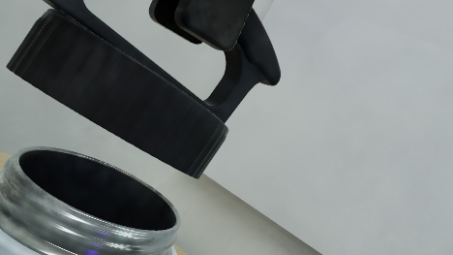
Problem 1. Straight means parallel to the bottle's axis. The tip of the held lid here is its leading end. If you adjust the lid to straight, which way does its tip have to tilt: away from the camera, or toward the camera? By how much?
Away from the camera, 9.8 degrees
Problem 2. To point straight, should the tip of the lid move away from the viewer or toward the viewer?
away
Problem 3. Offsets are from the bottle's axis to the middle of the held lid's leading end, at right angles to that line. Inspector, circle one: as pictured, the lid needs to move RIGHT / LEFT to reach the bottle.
Right
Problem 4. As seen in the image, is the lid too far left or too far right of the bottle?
Too far left
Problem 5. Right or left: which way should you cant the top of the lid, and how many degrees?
Left, 4.9 degrees
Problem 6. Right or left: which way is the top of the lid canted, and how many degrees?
Right, 4.9 degrees
